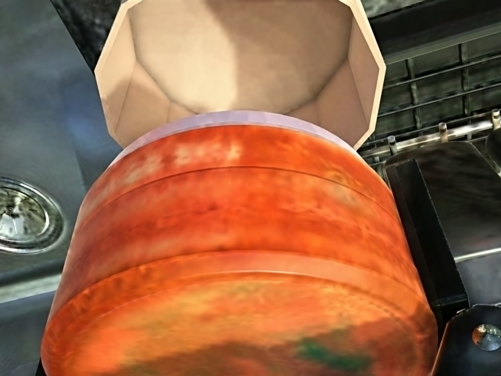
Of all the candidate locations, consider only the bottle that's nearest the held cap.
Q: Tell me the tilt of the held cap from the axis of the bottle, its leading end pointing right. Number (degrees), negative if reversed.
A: -2
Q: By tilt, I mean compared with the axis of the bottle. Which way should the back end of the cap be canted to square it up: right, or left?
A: It should be canted left.
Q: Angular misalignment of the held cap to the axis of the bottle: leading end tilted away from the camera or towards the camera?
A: Towards
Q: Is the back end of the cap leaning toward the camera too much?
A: No
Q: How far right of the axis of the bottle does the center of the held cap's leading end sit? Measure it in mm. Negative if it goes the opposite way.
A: -0.1
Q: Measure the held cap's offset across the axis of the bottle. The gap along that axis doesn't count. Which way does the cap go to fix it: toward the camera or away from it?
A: Toward the camera, 23.2 mm.
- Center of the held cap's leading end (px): (239, 223)
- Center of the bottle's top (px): (240, 101)
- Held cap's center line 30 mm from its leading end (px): (242, 341)
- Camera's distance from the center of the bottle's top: 12.2 cm
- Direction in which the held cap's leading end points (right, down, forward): [-0.04, -0.71, 0.70]
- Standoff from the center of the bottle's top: 16.0 mm
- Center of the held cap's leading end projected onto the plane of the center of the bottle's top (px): (239, 178)
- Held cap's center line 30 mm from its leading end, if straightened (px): (238, 336)
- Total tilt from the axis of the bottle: 3°
